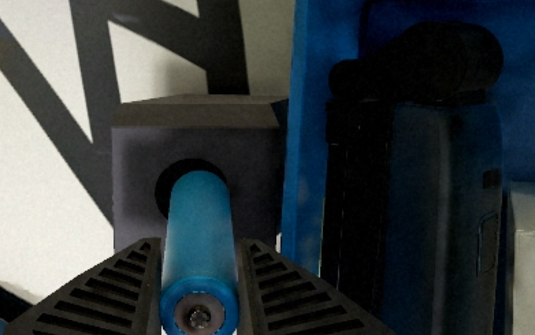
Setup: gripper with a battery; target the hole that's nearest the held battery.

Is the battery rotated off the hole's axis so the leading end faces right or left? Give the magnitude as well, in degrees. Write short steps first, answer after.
Leading end at [199, 197]
50 mm back along its center line: [199, 277]
If it were straight, that would be at [203, 276]
The difference has a component of 3.7 px left
At about 4.07 px/mm, that's 3.7 / 4.07 = 0.9 mm
Its back end leans asin(0.9 / 50) = 1° that way, so its leading end points right
So: Right, 1°

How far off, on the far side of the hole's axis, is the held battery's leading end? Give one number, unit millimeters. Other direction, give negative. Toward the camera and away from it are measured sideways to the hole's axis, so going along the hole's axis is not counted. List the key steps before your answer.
Leading end at [199, 197], hole at [192, 193]
Gap along the axis ≈ 1.3 mm
Pushed straight in, it lands at [199, 195]
Its miss has a component of 1.9 px away from the camera
Scale that way ≈ 2.95 px/mm
Offset = 1.9 / 2.95 = 0.6 mm
So: 0.6

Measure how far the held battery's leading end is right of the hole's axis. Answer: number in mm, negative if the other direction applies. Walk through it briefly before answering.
Leading end at [199, 197], hole at [192, 193]
Gap along the axis ≈ 1.3 mm
Pushed straight in, it lands at [199, 195]
Its miss has a component of 7.6 px right
Scale that way ≈ 3.15 px/mm
Offset = 7.6 / 3.15 = 2.4 mm
So: 2.4

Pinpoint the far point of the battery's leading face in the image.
[200, 223]

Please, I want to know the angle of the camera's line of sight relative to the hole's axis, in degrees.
22°

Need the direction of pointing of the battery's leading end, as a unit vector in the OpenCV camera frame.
[0.02, -0.24, 0.97]

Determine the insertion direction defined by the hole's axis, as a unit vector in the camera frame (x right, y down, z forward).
[0.00, -0.23, 0.97]

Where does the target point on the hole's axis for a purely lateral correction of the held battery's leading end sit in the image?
[192, 195]
